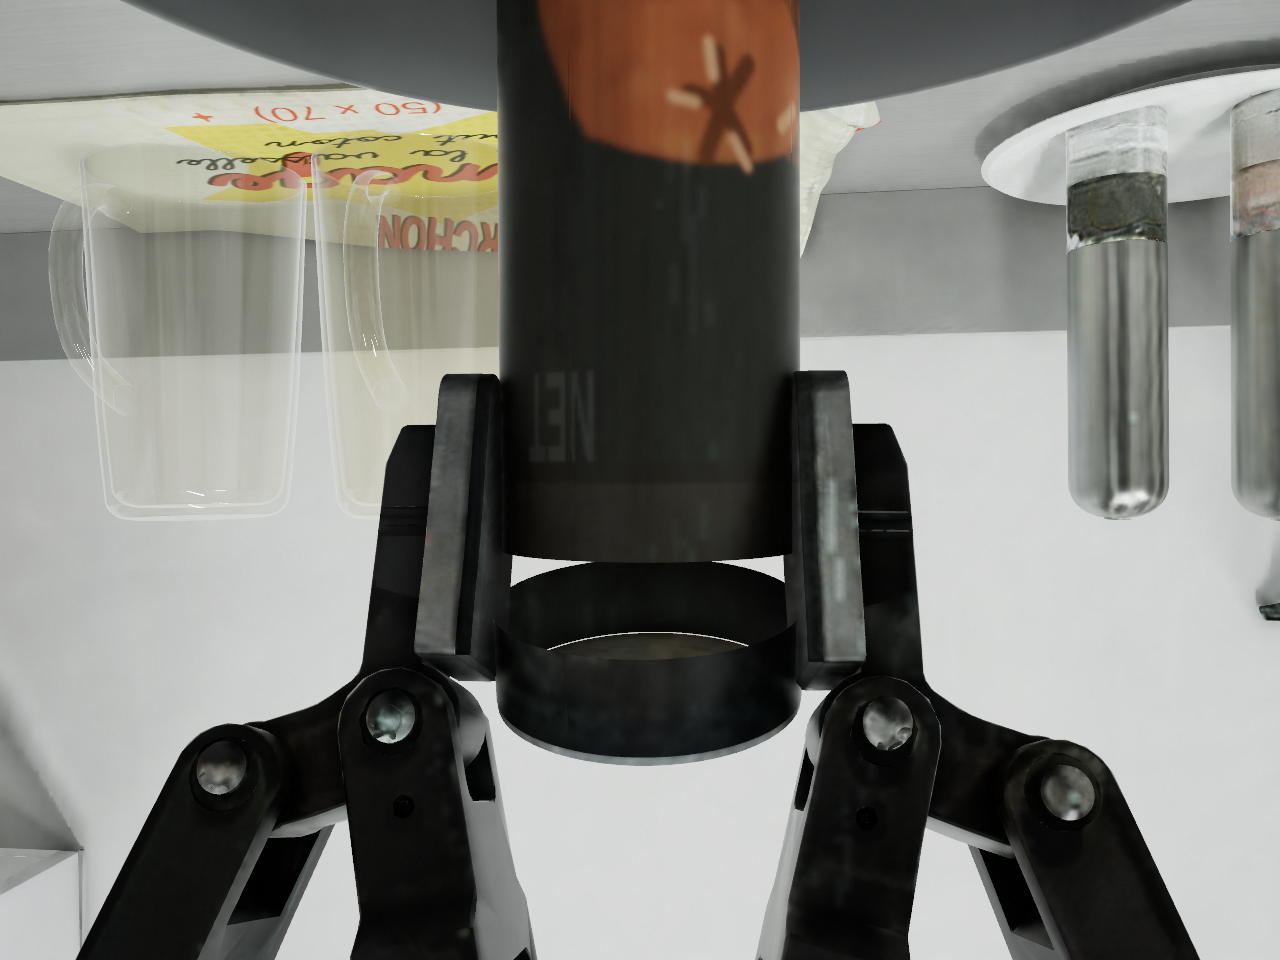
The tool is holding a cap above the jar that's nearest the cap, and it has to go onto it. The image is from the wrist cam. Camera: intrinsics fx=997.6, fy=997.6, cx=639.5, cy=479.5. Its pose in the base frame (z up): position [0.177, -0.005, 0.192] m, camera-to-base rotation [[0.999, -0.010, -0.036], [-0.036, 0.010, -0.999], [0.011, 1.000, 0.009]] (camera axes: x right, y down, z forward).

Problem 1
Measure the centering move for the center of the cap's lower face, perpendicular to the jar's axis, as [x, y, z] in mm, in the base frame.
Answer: [0.4, -4.1, 0.0]

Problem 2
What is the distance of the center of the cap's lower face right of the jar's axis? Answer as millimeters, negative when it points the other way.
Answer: -0.5

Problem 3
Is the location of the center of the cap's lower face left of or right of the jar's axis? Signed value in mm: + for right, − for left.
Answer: -0.5

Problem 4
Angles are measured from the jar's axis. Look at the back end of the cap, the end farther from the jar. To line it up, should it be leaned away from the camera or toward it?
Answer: Toward it

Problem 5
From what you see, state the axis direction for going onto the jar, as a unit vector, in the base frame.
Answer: [0.00, 0.00, -1.00]

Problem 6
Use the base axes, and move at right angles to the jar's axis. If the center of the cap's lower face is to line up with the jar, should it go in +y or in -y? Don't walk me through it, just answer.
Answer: -y

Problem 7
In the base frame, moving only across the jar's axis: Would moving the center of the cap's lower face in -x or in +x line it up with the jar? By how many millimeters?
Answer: 0.4 mm +x

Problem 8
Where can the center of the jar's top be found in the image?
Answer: [650, 549]

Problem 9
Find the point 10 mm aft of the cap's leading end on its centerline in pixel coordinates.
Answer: [648, 672]

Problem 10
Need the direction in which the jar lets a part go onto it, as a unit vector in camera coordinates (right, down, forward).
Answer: [-0.01, -1.00, -0.01]

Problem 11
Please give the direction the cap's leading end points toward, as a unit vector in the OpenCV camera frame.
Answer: [-0.02, -0.98, -0.20]

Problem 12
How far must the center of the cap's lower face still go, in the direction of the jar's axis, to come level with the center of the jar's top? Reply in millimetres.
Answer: 6.5 mm

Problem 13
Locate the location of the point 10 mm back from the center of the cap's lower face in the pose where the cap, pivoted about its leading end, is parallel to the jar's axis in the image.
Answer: [647, 677]

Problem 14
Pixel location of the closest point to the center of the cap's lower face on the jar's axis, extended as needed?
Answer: [650, 597]

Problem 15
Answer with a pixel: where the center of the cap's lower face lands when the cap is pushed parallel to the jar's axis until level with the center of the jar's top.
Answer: [646, 551]

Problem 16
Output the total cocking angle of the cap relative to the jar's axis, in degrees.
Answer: 11
